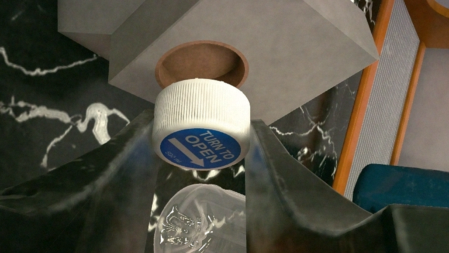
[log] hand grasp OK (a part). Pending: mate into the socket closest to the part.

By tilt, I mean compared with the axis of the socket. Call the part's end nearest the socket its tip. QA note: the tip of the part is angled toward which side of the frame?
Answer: Right
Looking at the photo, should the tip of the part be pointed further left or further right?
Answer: It should be pointed further left.
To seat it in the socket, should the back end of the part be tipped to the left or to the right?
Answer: right
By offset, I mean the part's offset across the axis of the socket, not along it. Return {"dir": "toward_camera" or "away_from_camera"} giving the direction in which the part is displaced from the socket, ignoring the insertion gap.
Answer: {"dir": "toward_camera"}
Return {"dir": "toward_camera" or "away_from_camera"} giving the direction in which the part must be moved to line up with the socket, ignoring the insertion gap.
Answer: {"dir": "away_from_camera"}
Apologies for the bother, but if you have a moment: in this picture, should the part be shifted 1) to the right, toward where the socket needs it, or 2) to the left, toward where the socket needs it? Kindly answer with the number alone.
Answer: 1
